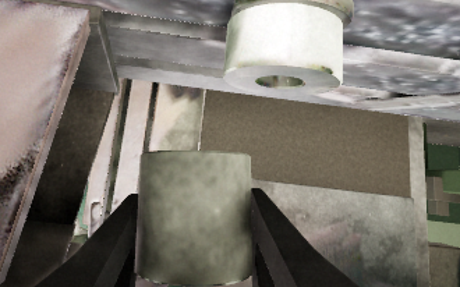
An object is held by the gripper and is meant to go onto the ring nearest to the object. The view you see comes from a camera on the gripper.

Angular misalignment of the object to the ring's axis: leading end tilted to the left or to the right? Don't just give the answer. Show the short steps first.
Leading end at [195, 154]
30 mm back along its center line: [193, 259]
If it were straight, that would be at [183, 258]
The difference has a component of 9.9 px to the right
At about 3.44 px/mm, that's 9.9 / 3.44 = 2.9 mm
Its rear end leans asin(2.9 / 30) = 6° that way, so its leading end points to the left
Final answer: left
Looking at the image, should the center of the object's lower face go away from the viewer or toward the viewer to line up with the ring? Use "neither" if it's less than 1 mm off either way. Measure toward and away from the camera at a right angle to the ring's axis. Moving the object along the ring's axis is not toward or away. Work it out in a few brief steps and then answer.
Leading end at [195, 154], ring at [280, 82]
Gap along the axis ≈ 28.2 mm
Pushed straight on, it lands at [204, 68]
Its miss has a component of 8.6 px toward the viewer
Scale that way ≈ 0.82 px/mm
Offset = 8.6 / 0.82 = 10.5 mm
Final answer: away
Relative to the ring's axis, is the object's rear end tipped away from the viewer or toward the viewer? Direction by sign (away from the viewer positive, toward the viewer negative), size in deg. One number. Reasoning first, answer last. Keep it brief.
If it were straight, the object would be seen about 87° from end-on
It's seen about 86° from end-on
Its rear end leans 87 - 86 = 1° toward the viewer, so its leading end points away from the viewer
Final answer: -1
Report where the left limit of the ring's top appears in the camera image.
[222, 78]
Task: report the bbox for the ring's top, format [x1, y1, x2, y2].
[222, 64, 341, 96]
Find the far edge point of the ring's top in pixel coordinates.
[274, 95]
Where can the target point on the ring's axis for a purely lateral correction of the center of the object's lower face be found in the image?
[275, 164]
